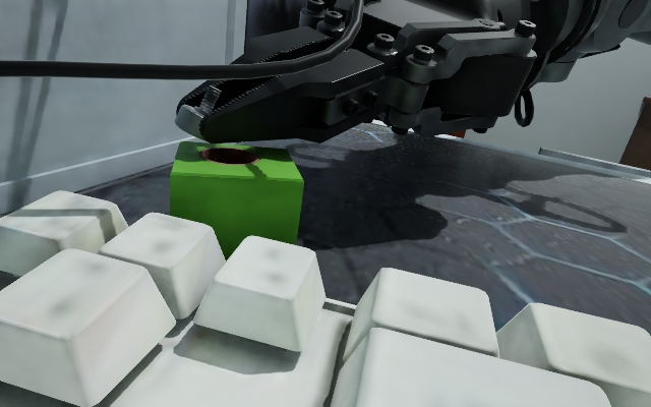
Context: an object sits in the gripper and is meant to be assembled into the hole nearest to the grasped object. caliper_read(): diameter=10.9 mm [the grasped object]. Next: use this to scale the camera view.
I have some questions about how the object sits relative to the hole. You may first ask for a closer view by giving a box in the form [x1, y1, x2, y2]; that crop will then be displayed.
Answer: [110, 0, 350, 240]
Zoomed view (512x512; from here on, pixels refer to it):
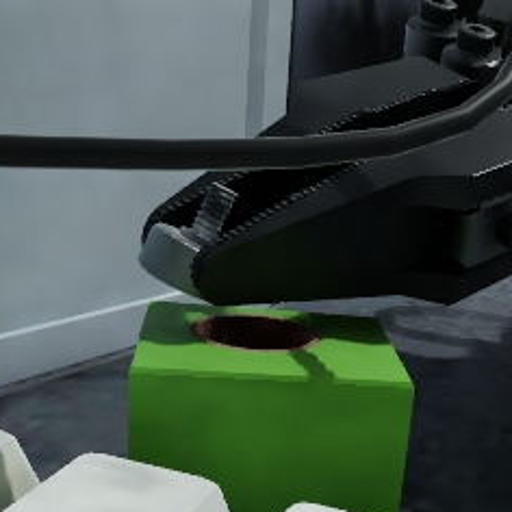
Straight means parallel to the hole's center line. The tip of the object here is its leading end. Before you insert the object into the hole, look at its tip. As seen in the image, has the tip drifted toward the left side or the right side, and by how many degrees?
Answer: The left side, 22 degrees
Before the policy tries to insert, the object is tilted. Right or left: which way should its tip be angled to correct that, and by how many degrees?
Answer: Right, 22 degrees
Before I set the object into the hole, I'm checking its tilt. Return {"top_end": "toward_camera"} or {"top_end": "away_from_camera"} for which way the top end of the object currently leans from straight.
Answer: {"top_end": "away_from_camera"}
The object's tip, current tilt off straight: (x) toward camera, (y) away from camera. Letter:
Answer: x
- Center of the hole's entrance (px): (255, 331)
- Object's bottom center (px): (179, 282)
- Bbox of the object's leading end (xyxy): [135, 260, 221, 304]
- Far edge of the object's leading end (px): (180, 274)
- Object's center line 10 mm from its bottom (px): (214, 209)
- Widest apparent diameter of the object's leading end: 95 px
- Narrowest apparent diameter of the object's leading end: 16 px
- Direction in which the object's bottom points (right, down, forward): [-0.48, 0.86, 0.18]
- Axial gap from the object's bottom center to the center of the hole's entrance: 5.3 mm
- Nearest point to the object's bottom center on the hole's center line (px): (258, 290)
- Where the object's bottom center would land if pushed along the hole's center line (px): (178, 324)
